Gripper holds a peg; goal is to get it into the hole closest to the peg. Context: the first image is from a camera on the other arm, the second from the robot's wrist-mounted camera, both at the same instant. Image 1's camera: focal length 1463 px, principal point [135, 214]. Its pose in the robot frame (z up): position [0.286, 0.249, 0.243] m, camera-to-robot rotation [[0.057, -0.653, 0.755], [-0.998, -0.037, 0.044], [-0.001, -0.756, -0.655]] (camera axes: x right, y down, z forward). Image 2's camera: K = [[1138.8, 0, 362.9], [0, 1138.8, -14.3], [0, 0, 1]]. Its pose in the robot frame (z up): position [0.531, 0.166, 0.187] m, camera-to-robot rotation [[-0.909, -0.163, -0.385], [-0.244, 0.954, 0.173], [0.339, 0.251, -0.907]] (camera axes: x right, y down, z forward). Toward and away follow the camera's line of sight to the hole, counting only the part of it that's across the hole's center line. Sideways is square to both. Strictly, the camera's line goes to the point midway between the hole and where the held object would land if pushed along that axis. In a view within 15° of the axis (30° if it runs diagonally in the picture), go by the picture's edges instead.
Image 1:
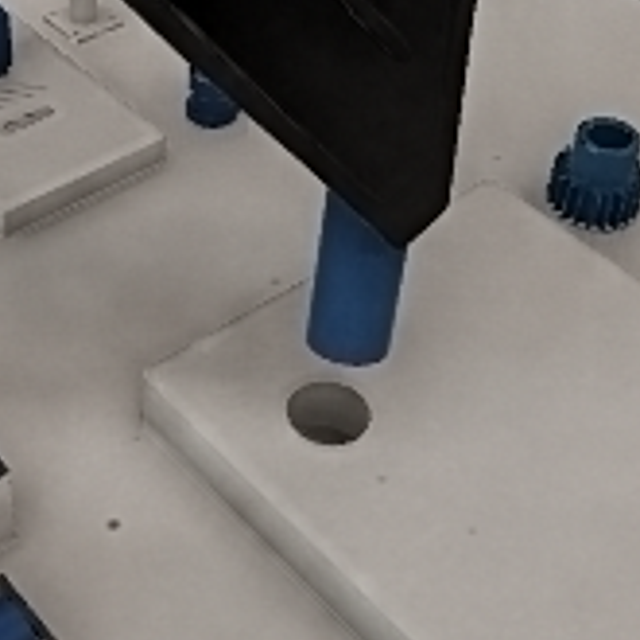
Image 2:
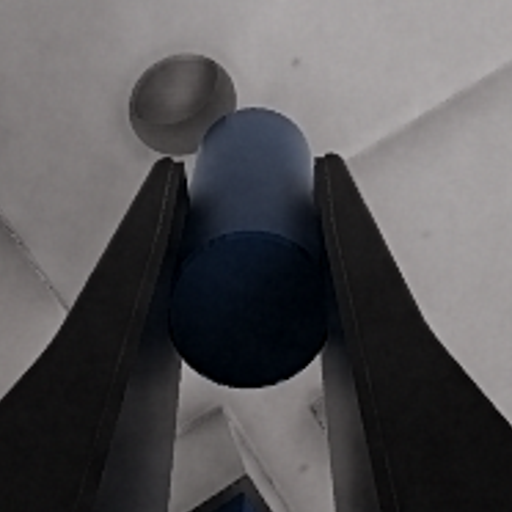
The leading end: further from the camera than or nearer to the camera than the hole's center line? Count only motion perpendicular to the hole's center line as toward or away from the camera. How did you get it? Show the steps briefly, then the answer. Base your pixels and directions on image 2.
Image 2: leading end at [254, 162], hole at [183, 105]
Image 1: leading end at [347, 345], hole at [328, 412]
Let g be the gap along the axis, d the offset away from image 2's camera, and s the offset to the right in image 2
s ≈ 4.5 mm
In image 2 it looks 11.8 mm out along the axis: 0.4 g + 0.92 d - 0.03 s = 11.8
In image 1 it looks 12.8 mm out along the axis: 0.67 g - 0.56 d - 0.48 s = 12.8
Solving: g = 24.3 mm, d = 2.4 mm
Answer: further
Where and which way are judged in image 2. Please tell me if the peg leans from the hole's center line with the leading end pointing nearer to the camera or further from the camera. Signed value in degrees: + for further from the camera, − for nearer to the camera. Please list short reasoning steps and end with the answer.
Leading end at [254, 162]
30 mm back along its center line: [252, 240]
If it were straight, that would be at [319, 264]
The difference has a component of 51.5 px nearer to the camera
At about 7.52 px/mm, that's 51.5 / 7.52 = 6.8 mm
Its rear end leans asin(6.8 / 30) = 13° that way, so its leading end points further from the camera
Answer: 13
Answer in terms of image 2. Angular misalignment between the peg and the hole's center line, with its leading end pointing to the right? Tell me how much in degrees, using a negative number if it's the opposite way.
10
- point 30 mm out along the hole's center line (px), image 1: [342, 305]
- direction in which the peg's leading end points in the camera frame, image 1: [-0.07, 0.90, 0.42]
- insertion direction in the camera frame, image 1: [0.00, 0.76, 0.65]
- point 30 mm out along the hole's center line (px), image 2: [227, 183]
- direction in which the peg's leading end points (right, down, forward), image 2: [-0.09, -0.14, 0.99]
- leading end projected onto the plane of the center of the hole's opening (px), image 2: [215, 102]
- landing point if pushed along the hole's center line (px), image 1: [335, 431]
